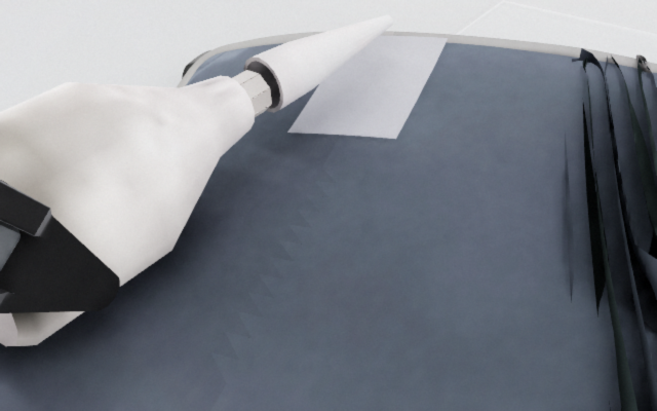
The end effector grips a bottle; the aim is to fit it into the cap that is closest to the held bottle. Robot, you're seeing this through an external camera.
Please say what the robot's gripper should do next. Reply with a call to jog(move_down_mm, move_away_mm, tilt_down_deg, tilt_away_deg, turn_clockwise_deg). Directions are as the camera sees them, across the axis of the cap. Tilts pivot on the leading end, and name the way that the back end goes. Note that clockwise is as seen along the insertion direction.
jog(-0.5, -2.2, -2, 6, 0)
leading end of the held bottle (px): [255, 90]
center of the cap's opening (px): [263, 85]
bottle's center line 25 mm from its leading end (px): [185, 131]
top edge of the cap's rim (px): [251, 62]
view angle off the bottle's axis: 52°
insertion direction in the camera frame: [0.70, -0.47, 0.53]
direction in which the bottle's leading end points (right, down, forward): [0.62, -0.49, 0.61]
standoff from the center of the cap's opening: 1.5 mm
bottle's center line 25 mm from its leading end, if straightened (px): [179, 130]
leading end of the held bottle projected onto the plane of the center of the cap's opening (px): [259, 88]
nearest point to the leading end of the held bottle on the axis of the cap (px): [258, 87]
